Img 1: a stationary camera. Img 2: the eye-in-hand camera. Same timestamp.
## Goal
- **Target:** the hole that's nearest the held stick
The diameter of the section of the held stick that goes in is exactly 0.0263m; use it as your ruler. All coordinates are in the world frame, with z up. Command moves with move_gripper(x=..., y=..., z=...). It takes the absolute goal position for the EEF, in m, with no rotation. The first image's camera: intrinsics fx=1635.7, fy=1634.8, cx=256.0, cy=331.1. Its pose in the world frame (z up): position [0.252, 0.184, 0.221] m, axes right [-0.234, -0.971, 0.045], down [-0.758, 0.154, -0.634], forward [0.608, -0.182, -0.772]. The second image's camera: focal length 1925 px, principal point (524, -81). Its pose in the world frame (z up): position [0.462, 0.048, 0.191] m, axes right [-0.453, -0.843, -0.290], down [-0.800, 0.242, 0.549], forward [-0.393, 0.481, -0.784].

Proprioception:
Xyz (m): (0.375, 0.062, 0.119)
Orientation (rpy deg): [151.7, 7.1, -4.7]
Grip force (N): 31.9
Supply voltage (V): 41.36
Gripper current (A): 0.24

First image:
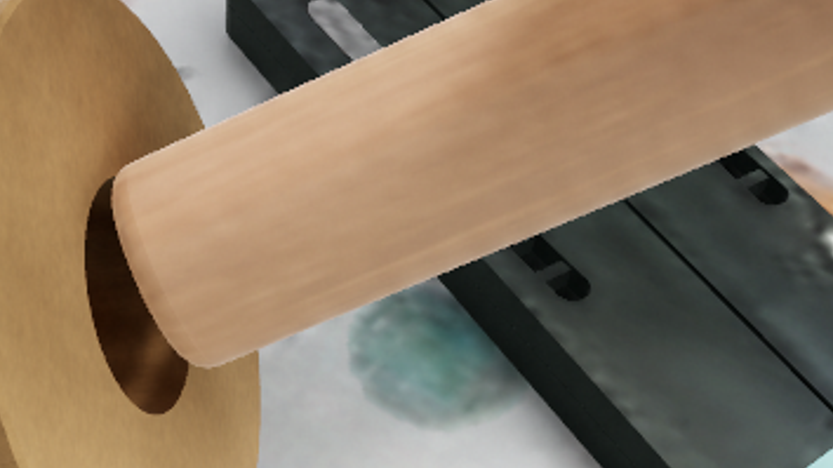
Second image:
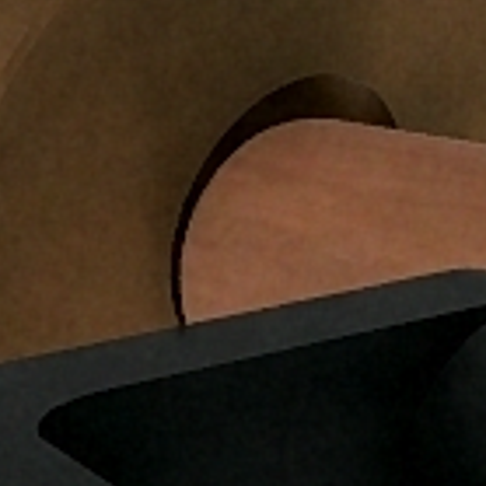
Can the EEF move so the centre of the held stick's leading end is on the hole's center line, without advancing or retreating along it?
move_gripper(x=0.375, y=0.061, z=0.116)

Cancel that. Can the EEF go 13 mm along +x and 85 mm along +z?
move_gripper(x=0.388, y=0.062, z=0.204)
